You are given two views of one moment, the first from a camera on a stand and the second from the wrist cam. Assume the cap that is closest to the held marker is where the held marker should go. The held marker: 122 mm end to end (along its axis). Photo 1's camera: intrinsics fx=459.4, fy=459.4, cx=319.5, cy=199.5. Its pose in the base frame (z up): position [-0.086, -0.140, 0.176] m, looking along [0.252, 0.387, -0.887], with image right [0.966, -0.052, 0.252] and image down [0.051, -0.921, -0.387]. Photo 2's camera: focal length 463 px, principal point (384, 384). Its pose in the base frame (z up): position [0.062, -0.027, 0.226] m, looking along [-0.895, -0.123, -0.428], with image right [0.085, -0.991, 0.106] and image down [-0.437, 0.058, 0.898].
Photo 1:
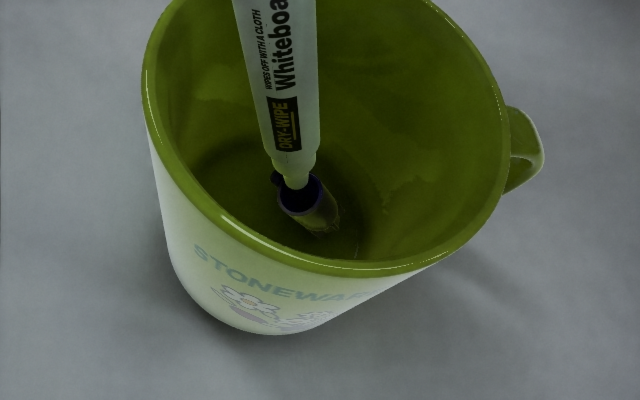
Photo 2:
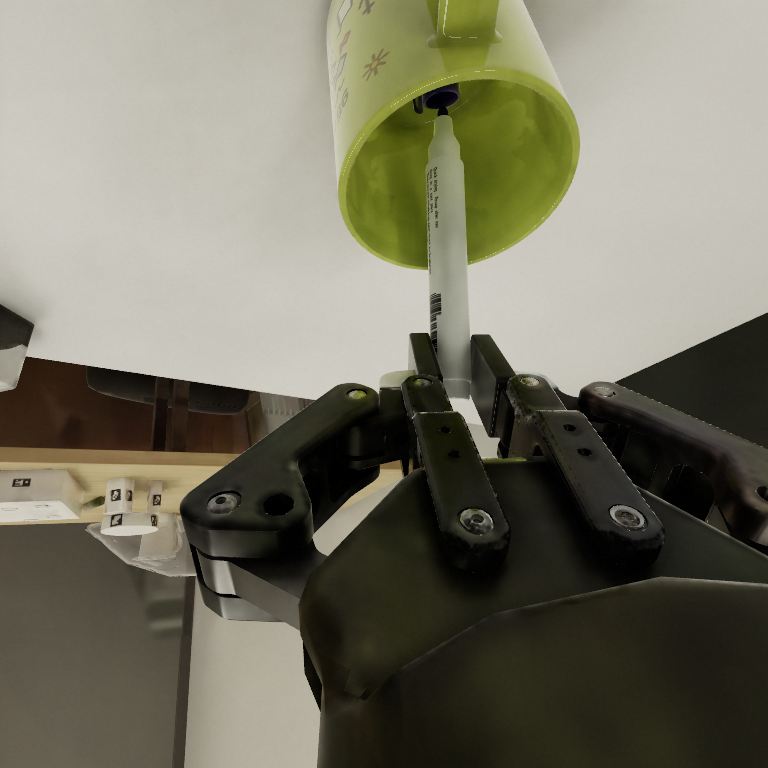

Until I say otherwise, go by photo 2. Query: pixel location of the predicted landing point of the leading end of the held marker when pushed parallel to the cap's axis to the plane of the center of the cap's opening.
(441, 100)
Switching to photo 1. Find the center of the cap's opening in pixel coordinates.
(299, 192)
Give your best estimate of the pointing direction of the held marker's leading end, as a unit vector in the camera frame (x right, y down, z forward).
[0.02, 0.46, 0.89]
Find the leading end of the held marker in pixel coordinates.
(298, 190)
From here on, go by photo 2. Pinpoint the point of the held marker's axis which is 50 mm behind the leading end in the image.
(446, 217)
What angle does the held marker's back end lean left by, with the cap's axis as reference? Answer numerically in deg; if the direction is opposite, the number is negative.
+4.2
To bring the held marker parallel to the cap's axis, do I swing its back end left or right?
right
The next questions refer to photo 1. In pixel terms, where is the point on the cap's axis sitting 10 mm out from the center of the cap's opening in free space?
(289, 183)
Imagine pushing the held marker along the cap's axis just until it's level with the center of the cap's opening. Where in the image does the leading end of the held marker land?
(300, 192)
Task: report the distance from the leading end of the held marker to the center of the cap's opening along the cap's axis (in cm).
0.21 cm
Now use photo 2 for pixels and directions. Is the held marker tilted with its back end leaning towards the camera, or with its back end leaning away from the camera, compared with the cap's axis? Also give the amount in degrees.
towards, 16.9°
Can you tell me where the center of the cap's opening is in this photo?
(441, 100)
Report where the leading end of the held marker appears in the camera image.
(442, 105)
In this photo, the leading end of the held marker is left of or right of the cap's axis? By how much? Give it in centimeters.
right, 0.01 cm
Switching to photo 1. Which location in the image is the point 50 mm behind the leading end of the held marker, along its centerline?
(284, 84)
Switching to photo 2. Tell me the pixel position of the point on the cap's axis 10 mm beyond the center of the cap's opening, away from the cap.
(444, 125)
